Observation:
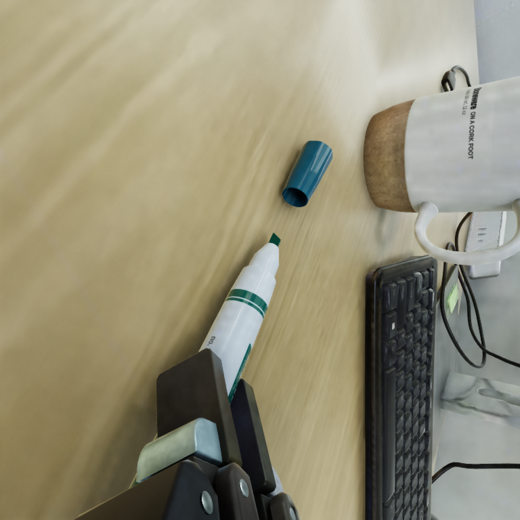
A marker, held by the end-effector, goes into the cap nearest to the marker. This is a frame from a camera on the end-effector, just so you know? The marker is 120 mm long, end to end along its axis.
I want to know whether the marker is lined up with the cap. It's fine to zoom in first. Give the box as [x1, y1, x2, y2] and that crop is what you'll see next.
[200, 150, 340, 290]
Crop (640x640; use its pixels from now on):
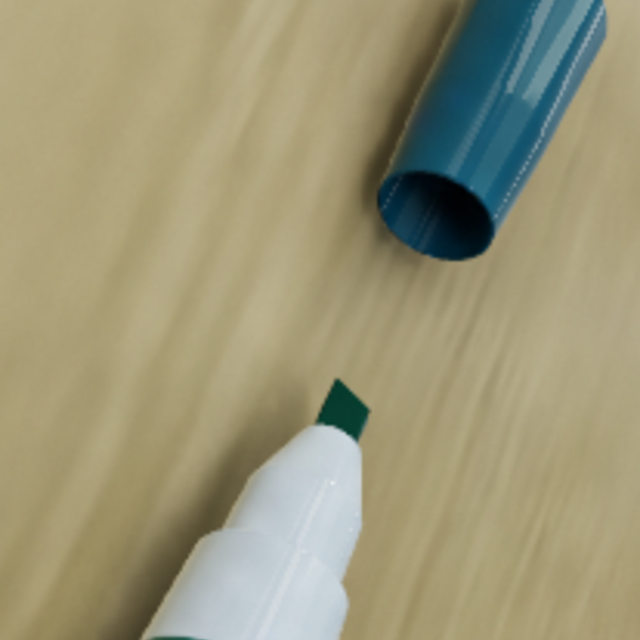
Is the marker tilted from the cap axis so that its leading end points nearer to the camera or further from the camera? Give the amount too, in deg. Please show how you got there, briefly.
If it were straight, the marker would be seen about 57° from end-on
It's seen about 52° from end-on
Its back end leans 57 - 52 = 5° nearer to the camera, so its leading end points further from the camera
So: Further, 5°
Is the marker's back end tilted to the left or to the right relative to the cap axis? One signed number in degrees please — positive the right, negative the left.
2
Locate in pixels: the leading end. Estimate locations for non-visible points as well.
(347, 388)
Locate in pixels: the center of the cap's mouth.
(435, 216)
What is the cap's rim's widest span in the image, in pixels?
117 px
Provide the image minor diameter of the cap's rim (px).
77 px
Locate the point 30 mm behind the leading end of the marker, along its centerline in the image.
(240, 623)
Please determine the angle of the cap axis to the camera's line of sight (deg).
50°
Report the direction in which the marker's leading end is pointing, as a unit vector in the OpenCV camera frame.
[0.35, -0.76, 0.55]
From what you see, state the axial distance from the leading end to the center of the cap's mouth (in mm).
25.6 mm
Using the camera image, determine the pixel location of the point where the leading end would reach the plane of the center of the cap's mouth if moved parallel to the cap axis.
(435, 212)
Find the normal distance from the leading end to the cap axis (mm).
0.6 mm
